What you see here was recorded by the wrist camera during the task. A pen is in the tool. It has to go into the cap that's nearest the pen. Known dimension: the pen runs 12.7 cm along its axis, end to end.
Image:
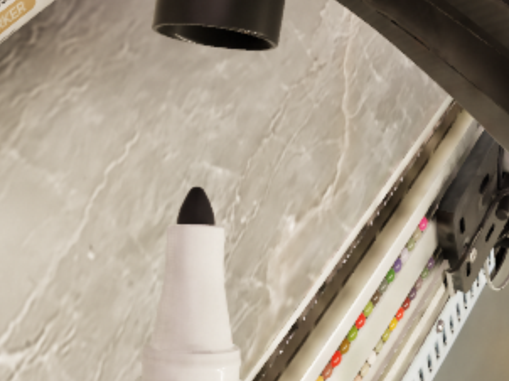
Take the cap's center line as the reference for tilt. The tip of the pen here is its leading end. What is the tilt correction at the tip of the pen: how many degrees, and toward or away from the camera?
10.0° toward the camera
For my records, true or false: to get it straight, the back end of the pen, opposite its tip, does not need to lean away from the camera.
False
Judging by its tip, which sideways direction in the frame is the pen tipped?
Left
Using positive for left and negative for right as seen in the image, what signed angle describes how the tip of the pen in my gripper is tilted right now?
6.3°
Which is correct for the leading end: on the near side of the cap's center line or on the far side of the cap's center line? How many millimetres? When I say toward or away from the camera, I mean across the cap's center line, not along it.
Far side, 4.6 mm
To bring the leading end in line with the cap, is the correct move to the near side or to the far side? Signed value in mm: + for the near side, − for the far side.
4.6
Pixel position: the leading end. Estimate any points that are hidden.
[197, 186]
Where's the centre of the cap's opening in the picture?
[214, 37]
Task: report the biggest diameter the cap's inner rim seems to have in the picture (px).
112 px
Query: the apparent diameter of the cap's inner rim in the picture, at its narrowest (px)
18 px
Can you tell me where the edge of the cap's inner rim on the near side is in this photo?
[215, 27]
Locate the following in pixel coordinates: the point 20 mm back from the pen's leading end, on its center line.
[191, 351]
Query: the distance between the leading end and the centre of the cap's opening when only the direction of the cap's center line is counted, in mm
17.4 mm
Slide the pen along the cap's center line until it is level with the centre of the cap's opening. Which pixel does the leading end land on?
[219, 44]
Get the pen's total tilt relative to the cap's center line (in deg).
11.8°
